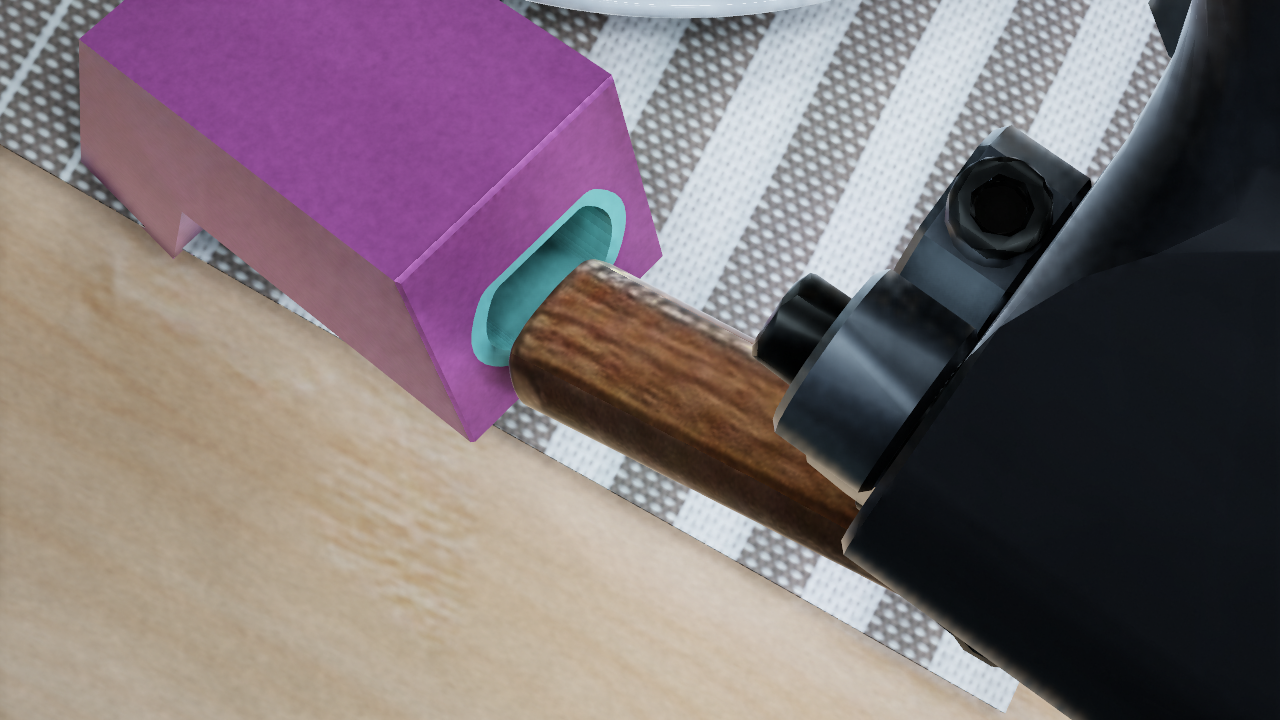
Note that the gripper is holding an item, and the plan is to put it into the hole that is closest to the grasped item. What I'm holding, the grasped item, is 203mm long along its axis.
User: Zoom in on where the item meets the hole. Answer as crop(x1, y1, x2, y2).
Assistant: crop(330, 120, 850, 640)
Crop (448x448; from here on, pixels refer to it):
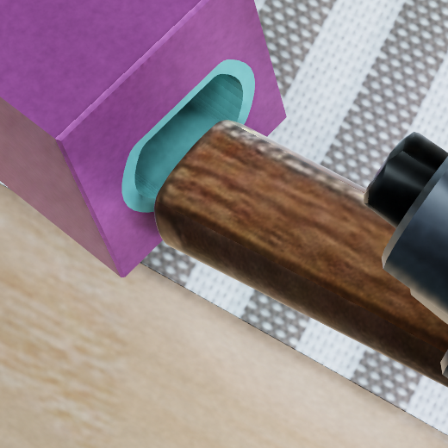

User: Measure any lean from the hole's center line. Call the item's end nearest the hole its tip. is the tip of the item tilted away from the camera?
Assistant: yes

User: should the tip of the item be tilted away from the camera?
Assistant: no

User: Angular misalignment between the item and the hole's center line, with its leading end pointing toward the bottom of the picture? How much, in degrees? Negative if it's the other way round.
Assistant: 8

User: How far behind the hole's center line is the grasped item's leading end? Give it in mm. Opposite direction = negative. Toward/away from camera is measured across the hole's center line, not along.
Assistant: 1.7

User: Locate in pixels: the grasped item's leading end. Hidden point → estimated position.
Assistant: [190, 176]

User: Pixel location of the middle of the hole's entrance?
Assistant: [189, 136]

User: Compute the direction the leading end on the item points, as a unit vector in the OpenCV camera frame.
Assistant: [-0.76, -0.39, 0.52]

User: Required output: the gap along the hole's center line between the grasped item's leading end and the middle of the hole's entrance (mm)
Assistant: 2.8 mm

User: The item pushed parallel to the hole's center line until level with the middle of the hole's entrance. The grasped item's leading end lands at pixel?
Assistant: [176, 165]

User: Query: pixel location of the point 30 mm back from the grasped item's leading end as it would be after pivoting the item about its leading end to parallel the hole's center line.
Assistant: [354, 298]

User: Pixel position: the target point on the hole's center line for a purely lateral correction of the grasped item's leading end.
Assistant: [204, 147]
